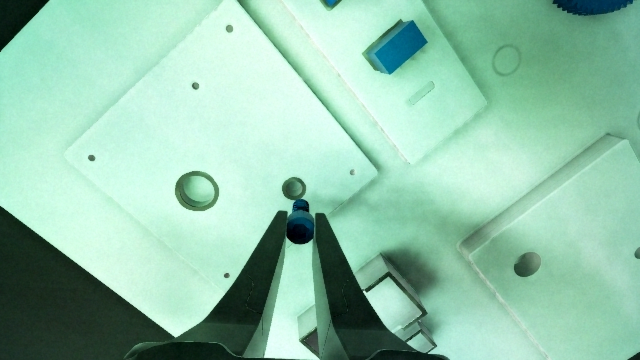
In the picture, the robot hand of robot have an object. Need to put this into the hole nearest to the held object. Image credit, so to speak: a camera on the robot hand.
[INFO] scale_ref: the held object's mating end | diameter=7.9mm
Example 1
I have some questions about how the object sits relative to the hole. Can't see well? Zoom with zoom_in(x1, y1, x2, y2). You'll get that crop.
zoom_in(250, 160, 350, 260)
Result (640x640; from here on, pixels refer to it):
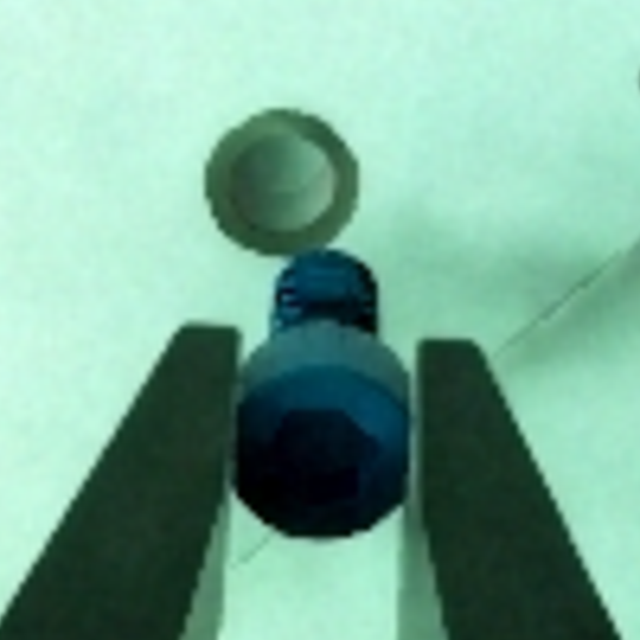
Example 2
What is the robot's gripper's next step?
Swing the object's rear end 3.8° to the right, pivoting on its leading end. Shift the object 2.2 mm to the left and 2.2 mm toward the viewer. Then guide it straight in.
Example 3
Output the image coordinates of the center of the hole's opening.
(282,185)
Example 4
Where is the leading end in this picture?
(326,295)
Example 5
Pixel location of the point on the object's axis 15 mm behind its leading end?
(324,375)
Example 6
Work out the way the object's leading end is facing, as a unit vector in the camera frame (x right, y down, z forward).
[-0.04, -0.30, 0.95]
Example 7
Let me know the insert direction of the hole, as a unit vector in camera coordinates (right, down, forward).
[-0.11, -0.33, 0.94]
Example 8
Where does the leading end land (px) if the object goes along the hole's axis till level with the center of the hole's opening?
(312,206)
